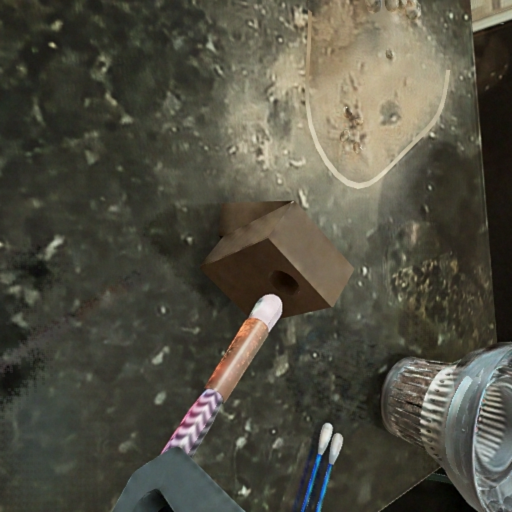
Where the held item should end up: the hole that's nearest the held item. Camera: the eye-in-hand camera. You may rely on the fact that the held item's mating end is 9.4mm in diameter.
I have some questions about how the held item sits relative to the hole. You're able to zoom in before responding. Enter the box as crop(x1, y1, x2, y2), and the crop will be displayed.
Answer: crop(190, 230, 340, 380)
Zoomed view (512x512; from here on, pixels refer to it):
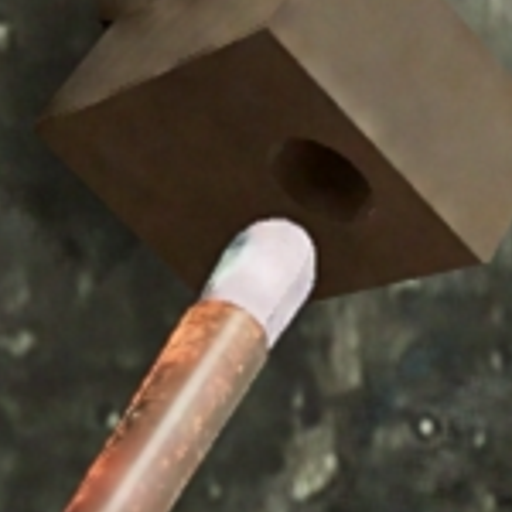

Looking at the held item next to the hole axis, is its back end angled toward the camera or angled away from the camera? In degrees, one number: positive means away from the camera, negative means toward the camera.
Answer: -11

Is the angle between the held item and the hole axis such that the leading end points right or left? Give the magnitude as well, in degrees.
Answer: Left, 1°

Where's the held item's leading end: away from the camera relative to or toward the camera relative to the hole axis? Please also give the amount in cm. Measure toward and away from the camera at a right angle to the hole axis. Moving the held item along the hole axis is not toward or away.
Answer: Toward, 0.4 cm

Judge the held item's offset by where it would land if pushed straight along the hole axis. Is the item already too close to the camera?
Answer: Yes
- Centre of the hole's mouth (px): (320, 180)
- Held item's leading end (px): (291, 233)
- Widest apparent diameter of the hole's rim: 120 px
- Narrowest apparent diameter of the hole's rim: 65 px
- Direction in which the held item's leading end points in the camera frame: [0.42, -0.58, 0.70]
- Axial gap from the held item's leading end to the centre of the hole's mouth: 1.0 cm
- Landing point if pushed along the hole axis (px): (335, 165)
